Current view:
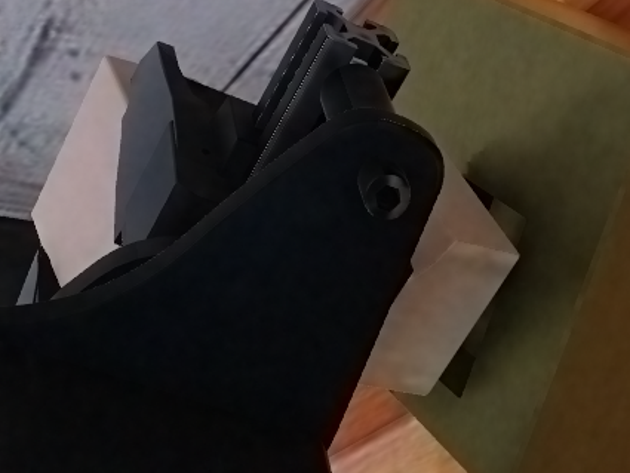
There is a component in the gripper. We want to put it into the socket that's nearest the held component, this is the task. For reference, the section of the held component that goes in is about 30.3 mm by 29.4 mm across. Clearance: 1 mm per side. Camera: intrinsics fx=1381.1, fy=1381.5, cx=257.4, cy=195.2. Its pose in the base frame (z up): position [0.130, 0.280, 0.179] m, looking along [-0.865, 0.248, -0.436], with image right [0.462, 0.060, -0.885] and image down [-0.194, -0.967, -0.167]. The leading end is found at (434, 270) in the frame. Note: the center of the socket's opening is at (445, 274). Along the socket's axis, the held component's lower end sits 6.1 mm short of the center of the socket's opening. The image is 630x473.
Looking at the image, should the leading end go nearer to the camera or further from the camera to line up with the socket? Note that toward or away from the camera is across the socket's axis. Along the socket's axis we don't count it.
Further

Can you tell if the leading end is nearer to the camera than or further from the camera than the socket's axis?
Nearer

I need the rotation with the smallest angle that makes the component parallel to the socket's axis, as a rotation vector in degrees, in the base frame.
[0, -5, 0]

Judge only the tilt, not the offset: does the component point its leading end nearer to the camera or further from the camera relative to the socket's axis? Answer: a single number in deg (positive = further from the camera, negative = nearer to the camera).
+4

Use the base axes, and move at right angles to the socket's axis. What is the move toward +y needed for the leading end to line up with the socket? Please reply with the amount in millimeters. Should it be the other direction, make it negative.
+1.2

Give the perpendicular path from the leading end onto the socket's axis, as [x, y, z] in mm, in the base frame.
[-5.9, 1.2, 0.0]

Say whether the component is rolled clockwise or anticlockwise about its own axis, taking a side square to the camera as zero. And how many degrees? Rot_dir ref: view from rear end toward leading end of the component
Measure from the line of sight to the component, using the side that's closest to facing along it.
32° clockwise

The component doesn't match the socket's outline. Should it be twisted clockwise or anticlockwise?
anticlockwise

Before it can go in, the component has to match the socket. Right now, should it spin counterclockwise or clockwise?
counterclockwise

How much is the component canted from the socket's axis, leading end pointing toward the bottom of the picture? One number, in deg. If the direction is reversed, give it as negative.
+1

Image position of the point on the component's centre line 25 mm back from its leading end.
(308, 245)

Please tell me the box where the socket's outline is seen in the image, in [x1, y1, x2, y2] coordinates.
[374, 155, 527, 402]

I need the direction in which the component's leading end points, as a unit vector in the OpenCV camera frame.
[0.85, 0.18, 0.50]

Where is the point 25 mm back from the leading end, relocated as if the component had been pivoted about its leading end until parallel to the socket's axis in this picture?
(301, 247)

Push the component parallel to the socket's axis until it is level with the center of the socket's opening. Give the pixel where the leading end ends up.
(465, 276)
